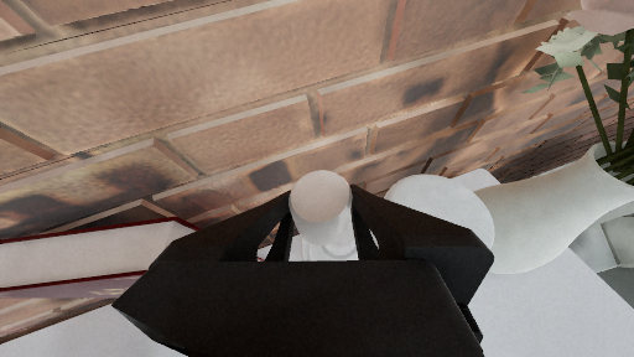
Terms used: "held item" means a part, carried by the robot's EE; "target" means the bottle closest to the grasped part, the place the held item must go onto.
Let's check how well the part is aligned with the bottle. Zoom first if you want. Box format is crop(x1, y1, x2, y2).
crop(260, 150, 390, 280)
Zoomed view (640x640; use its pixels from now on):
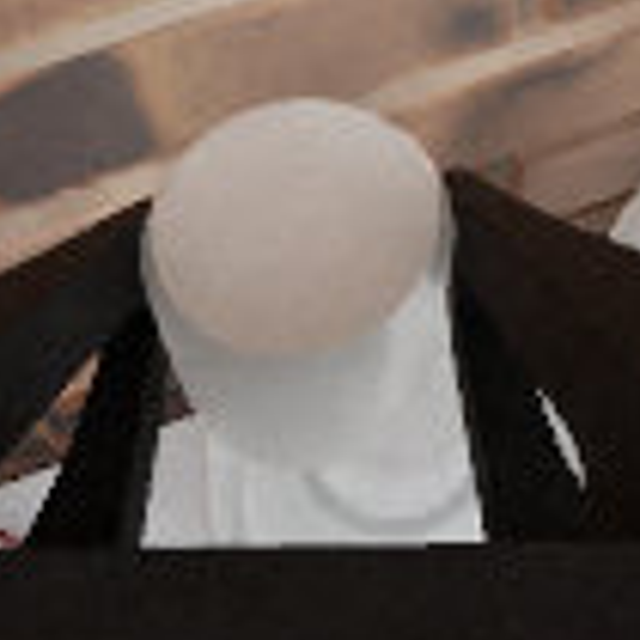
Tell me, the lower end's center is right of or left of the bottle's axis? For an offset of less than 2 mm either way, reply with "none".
Left
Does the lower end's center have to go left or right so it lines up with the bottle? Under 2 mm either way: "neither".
Right
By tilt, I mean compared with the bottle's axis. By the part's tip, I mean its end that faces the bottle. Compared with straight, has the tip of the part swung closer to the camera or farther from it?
closer
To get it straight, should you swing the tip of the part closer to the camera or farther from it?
farther
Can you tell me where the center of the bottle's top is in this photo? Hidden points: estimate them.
(390, 373)
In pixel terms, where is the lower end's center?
(308, 331)
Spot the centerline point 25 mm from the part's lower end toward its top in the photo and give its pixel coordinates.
(296, 237)
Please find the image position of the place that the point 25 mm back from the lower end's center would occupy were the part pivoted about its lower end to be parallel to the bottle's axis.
(290, 252)
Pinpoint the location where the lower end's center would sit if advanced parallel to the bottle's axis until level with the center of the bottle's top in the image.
(318, 377)
